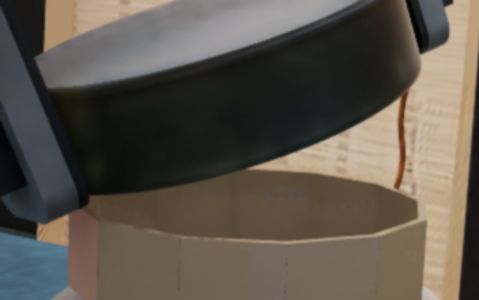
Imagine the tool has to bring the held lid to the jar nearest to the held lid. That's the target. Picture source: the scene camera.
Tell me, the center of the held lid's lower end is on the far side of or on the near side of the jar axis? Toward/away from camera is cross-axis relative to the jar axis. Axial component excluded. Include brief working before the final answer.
Bottom at (238, 116), jar at (256, 200)
Gap along the axis ≈ 13.2 mm
Pushed straight on, it lands at (235, 190)
Its miss has a component of 8.6 px to the far side
Scale that way ≈ 1.22 px/mm
Offset = 8.6 / 1.22 = 7.0 mm
Final answer: Far side
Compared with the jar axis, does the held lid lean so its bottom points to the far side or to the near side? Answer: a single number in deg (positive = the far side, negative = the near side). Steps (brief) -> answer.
If it were straight, the held lid would be seen about 82° from end-on
It's seen about 76° from end-on
Its top leans 82 - 76 = 6° to the near side, so its bottom points to the far side
Final answer: 6
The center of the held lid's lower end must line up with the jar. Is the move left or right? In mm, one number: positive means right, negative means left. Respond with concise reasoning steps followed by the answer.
Bottom at (238, 116), jar at (256, 200)
Gap along the axis ≈ 13.2 mm
Pushed straight on, it lands at (235, 190)
Its miss has a component of 20.8 px left
Scale that way ≈ 5.99 px/mm
Offset = 20.8 / 5.99 = 3.5 mm
Final answer: 3.5
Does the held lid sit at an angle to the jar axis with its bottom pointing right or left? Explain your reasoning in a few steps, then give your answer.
Bottom at (238, 116)
10 mm back along its center line: (220, 61)
If it were straight, that would be at (241, 58)
The difference has a component of 20.2 px left
At about 6.06 px/mm, that's 20.2 / 6.06 = 3.3 mm
Its top leans asin(3.3 / 10) = 19° that way, so its bottom points right
Final answer: Right
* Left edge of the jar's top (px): (73, 194)
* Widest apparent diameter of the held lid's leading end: 392 px
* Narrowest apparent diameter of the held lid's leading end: 96 px
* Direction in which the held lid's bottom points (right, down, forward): [0.23, 0.91, 0.34]
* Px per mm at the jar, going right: 6.1
